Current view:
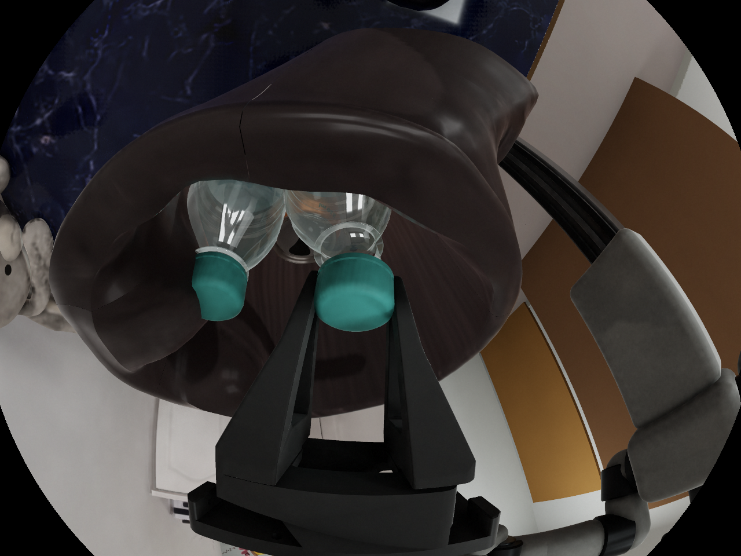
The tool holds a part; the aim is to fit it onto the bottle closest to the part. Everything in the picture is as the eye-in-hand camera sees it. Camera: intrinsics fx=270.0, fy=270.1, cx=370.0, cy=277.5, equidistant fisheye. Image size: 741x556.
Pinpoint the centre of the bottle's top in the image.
(349, 251)
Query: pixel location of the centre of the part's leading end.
(355, 279)
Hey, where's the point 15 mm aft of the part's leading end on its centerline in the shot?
(353, 310)
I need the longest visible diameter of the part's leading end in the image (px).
77 px
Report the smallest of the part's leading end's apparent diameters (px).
50 px
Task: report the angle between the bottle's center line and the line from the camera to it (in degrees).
44°
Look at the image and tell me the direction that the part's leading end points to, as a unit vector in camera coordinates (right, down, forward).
[0.01, -0.76, 0.65]
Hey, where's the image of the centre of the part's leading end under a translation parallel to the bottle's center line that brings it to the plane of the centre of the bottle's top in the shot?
(349, 251)
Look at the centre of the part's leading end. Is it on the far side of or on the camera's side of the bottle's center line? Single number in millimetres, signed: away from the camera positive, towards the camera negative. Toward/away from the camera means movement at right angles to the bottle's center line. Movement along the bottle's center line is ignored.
0
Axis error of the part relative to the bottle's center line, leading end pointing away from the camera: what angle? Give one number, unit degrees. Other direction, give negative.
2
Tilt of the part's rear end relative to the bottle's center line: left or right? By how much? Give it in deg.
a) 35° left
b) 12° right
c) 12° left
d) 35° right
c
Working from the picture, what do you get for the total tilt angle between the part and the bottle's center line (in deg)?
12°
